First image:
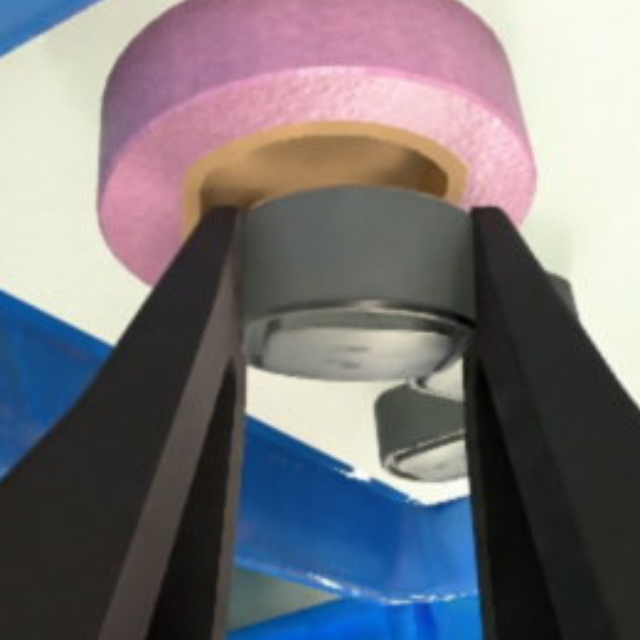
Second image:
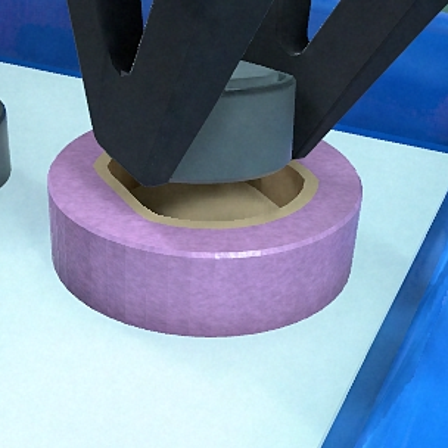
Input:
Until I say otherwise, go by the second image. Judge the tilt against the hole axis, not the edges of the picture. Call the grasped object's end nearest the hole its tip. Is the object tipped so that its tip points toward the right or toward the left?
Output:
Its tip points toward the right.
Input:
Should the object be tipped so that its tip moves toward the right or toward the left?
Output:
Its tip should move toward the left.
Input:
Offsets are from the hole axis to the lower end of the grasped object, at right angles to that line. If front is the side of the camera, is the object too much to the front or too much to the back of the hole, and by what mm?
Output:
Too much to the front, 4.1 mm.
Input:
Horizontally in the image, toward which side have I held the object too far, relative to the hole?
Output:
The left.
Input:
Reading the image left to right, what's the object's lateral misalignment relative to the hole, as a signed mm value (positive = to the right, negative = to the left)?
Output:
-1.3 mm
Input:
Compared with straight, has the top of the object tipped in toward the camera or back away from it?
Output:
It has tipped 11 degrees back away from the camera.
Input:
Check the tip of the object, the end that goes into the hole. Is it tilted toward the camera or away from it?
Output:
Toward the camera
